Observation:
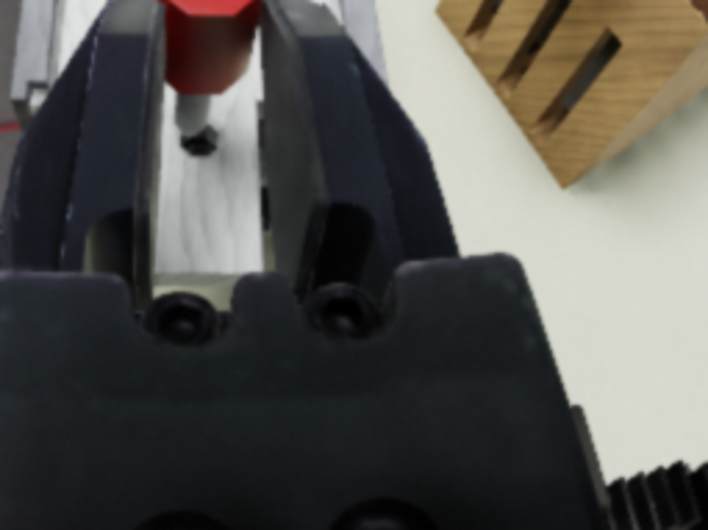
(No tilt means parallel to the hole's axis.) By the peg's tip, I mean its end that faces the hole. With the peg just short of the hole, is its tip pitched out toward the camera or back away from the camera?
Out toward the camera
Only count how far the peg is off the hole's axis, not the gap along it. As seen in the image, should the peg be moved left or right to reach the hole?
Right
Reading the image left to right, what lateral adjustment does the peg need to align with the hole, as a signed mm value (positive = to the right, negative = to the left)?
+2.0 mm
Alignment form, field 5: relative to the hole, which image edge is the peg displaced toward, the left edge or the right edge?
Left edge
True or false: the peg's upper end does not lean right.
false
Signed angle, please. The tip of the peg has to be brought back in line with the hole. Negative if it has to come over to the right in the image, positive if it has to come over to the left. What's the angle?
-1.5°
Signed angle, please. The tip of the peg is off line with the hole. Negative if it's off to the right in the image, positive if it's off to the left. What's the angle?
1.5°
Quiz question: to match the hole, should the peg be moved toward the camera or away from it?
Away from it
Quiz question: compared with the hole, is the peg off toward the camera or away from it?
Toward it
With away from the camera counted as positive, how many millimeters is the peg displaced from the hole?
-2.4 mm
